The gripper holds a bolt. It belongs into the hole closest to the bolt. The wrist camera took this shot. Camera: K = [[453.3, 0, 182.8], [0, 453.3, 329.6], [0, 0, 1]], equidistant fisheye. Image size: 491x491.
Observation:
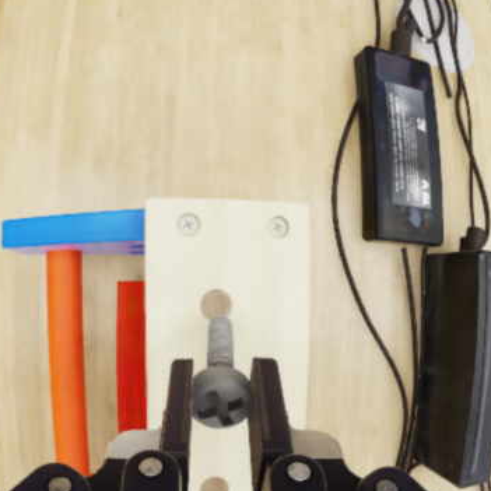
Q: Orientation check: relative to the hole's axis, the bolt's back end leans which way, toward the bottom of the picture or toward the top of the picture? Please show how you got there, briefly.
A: Leading end at [220, 320]
50 mm back along its center line: [219, 408]
If it were straight, that would be at [256, 335]
The difference has a component of 76.8 px toward the bottom of the picture
At about 3.46 px/mm, that's 76.8 / 3.46 = 22.2 mm
Its back end leans asin(22.2 / 50) = 26° that way, so its leading end points toward the top of the picture
=> Down

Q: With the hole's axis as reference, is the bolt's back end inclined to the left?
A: Yes

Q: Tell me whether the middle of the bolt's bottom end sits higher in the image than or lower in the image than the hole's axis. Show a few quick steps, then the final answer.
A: Leading end at [220, 320], hole at [216, 305]
Gap along the axis ≈ 9.0 mm
Pushed straight in, it lands at [216, 318]
Its miss has a component of 13.5 px toward the bottom of the picture
Scale that way ≈ 2.48 px/mm
Offset = 13.5 / 2.48 = 5.4 mm
=> Lower

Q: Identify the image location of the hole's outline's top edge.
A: [216, 289]

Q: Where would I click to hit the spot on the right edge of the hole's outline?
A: [231, 305]

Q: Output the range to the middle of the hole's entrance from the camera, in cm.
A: 18.2 cm

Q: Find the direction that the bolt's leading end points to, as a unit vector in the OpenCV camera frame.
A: [0.07, -0.53, 0.84]
